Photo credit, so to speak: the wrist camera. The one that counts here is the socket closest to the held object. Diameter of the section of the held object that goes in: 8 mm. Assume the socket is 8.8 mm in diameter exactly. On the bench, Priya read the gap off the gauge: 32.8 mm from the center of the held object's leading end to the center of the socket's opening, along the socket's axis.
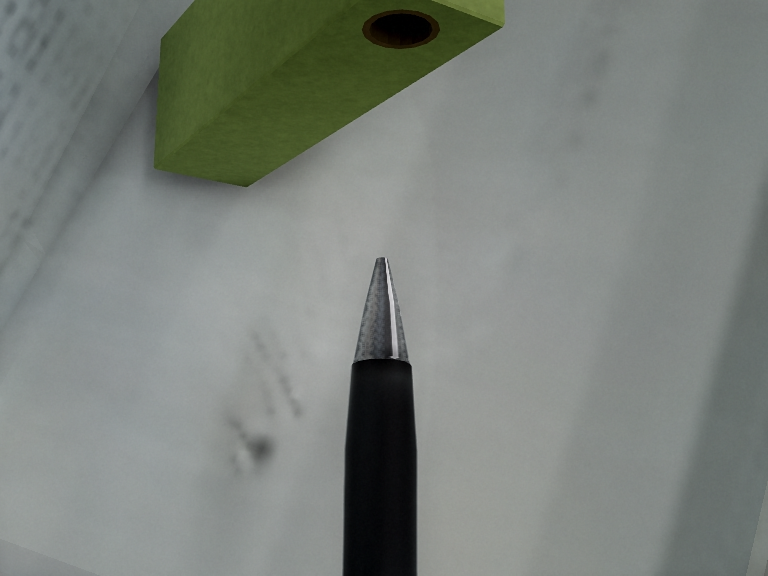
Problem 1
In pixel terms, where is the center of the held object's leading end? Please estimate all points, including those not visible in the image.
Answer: (382, 259)
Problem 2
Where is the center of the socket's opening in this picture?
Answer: (400, 30)
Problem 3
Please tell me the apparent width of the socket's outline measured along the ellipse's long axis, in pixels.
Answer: 63 px
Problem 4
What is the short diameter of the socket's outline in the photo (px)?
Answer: 32 px
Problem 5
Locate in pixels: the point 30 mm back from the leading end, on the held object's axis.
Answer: (380, 483)
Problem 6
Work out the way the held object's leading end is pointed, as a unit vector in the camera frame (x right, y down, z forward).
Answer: [0.01, -0.94, 0.34]
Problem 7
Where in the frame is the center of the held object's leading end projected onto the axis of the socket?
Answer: (402, 254)
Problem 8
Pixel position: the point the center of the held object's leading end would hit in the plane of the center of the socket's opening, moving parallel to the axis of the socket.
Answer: (381, 39)
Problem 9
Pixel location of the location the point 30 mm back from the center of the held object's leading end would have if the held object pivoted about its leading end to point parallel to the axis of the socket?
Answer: (382, 485)
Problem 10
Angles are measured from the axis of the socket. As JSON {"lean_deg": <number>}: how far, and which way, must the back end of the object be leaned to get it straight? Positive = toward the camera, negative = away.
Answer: {"lean_deg": -7}
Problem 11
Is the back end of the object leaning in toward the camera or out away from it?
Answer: toward
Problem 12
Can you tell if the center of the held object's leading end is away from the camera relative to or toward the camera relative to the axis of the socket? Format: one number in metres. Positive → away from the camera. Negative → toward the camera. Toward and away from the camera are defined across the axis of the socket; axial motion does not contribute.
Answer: 0.0026
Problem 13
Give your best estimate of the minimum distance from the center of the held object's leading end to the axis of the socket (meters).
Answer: 0.0038 m
